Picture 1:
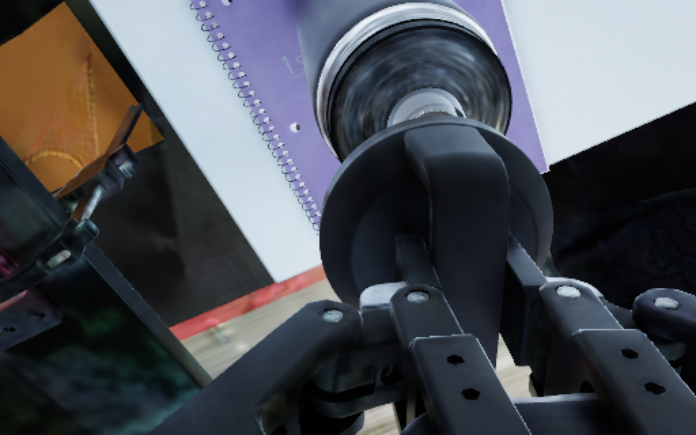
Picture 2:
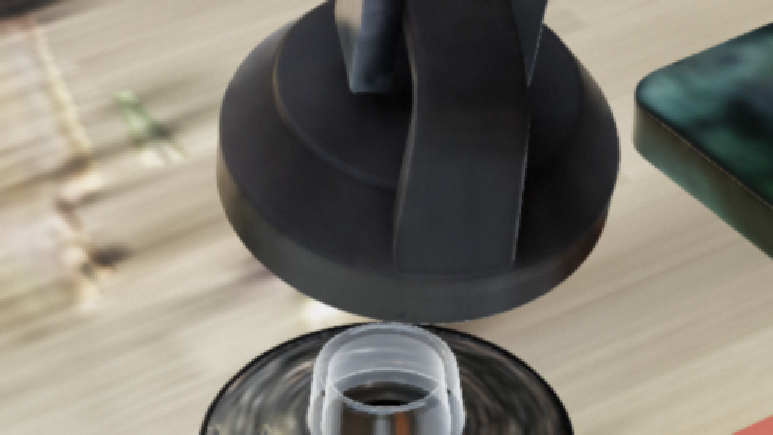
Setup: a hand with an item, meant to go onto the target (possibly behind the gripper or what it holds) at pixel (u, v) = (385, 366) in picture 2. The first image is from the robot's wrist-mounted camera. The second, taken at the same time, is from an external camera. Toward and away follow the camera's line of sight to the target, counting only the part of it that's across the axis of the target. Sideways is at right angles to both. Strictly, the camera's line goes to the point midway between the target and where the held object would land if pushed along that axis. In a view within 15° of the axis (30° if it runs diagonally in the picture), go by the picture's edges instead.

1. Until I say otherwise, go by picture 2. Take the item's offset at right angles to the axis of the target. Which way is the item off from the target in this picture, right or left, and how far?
Right, 5.7 mm
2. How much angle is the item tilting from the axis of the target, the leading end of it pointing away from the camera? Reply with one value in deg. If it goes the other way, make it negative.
9
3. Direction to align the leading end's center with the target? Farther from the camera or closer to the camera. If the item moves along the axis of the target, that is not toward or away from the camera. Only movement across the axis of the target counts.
Closer
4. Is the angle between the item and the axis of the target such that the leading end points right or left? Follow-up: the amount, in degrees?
6° left
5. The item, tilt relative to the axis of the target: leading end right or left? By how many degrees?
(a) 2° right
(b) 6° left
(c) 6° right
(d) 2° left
b
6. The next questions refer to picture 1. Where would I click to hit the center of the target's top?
[434, 139]
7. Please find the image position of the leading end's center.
[430, 224]
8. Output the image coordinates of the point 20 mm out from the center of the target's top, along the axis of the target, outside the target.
[448, 162]
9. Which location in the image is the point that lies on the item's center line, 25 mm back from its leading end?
[445, 255]
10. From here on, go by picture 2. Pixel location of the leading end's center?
[413, 175]
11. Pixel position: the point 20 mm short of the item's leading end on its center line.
[424, 101]
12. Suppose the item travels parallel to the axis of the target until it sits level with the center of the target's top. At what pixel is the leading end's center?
[413, 307]
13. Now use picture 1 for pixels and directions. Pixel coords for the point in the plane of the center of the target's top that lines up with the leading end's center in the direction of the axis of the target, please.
[410, 180]
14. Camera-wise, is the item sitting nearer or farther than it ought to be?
farther
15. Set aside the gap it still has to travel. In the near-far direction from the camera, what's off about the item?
It's too far from the camera.
